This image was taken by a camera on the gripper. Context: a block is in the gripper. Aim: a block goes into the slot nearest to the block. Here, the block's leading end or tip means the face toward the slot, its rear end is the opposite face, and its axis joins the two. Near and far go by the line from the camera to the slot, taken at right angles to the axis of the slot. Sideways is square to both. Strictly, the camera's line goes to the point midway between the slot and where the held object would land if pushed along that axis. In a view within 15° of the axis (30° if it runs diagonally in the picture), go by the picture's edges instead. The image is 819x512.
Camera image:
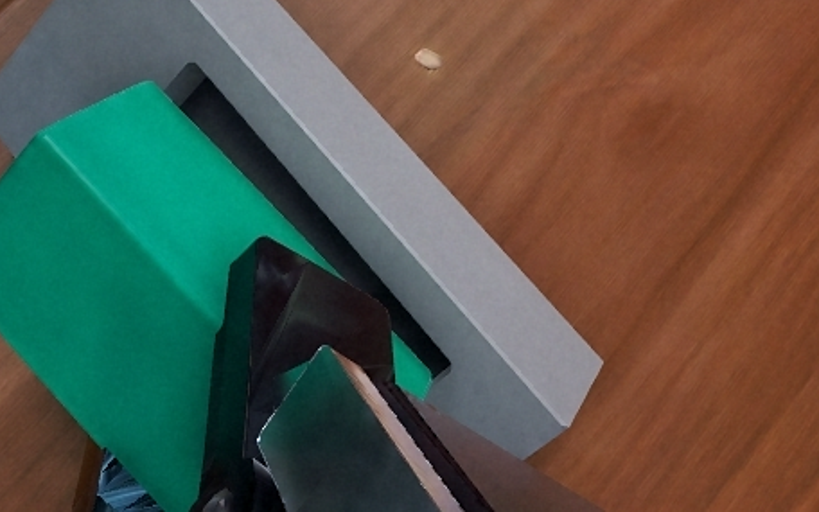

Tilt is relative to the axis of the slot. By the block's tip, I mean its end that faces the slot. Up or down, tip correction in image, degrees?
Down 8.3°
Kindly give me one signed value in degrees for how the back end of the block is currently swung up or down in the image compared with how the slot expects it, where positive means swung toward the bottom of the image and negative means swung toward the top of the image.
+8.3°
